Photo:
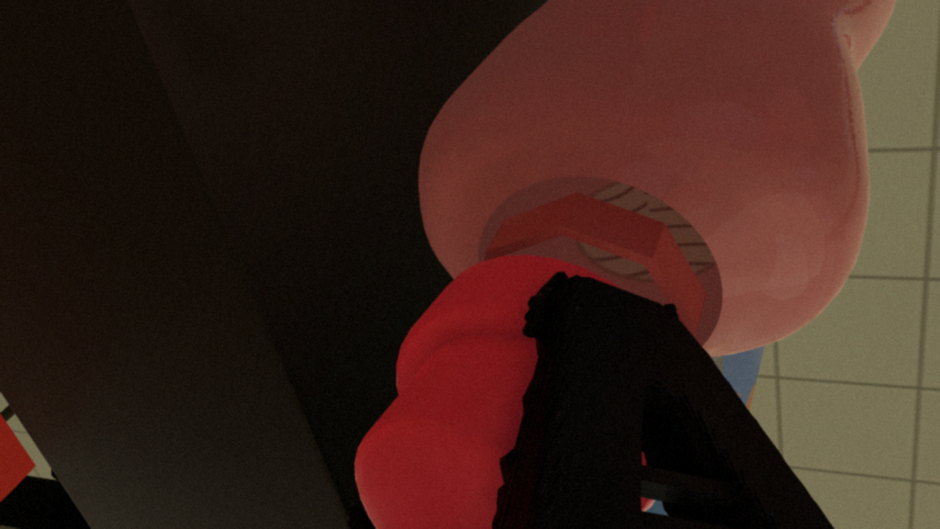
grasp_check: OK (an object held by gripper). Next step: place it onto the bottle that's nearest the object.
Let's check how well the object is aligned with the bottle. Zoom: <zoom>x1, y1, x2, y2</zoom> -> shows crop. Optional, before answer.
<zoom>370, 79, 820, 529</zoom>
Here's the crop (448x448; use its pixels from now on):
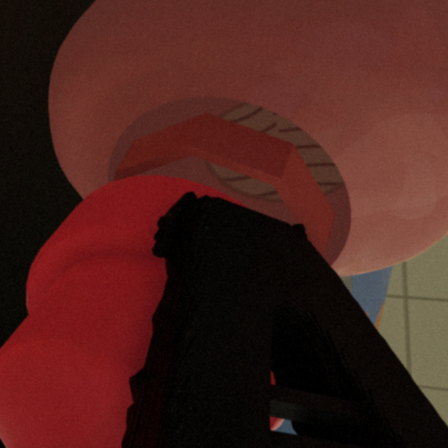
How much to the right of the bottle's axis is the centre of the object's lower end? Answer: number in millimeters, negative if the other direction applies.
-0.1
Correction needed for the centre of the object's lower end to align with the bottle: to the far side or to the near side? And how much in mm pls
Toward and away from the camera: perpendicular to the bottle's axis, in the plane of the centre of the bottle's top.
Near side, 4.6 mm
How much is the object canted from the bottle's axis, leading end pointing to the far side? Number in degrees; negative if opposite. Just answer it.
3
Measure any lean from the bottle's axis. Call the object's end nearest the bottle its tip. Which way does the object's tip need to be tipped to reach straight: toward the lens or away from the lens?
Toward the lens, by 3°.
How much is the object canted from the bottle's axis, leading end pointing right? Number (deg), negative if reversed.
7
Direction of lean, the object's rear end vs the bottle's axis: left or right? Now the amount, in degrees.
Left, 7°
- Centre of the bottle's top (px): [206, 242]
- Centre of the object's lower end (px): [182, 296]
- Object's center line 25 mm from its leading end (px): [96, 430]
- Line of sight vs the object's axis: 44°
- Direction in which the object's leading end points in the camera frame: [0.45, -0.50, 0.74]
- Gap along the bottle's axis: 6.4 mm
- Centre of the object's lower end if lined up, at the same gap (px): [193, 274]
